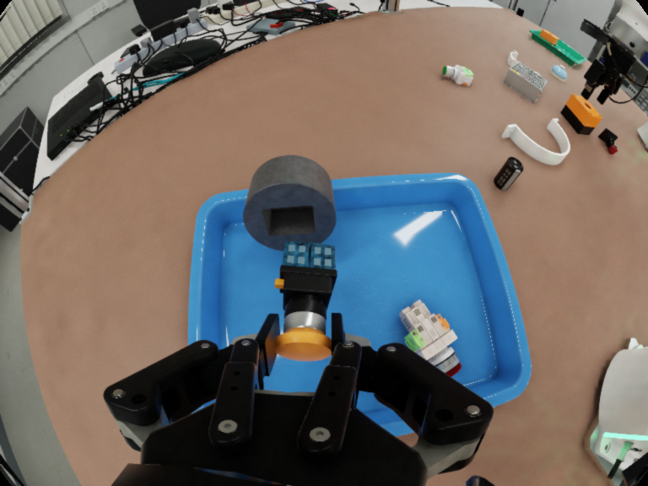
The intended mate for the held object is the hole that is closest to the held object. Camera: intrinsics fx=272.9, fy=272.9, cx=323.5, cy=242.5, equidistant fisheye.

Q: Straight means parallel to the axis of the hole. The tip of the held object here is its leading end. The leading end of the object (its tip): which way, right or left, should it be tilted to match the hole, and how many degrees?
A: Left, 4°

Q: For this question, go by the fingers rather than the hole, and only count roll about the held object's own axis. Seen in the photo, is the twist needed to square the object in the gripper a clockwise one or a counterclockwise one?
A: It's a counterclockwise twist.

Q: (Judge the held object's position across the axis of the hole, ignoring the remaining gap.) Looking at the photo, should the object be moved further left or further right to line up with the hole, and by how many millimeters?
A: Further left, 15.3 mm

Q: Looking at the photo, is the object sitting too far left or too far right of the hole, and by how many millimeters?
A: Too far right, 15.3 mm

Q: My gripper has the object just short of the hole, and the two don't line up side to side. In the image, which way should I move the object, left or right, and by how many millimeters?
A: Left, 15.3 mm

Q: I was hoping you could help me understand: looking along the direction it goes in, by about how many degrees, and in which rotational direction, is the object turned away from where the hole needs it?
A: 10° clockwise

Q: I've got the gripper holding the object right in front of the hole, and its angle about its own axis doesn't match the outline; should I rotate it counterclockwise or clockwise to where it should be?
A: Rotate it 10° counterclockwise.
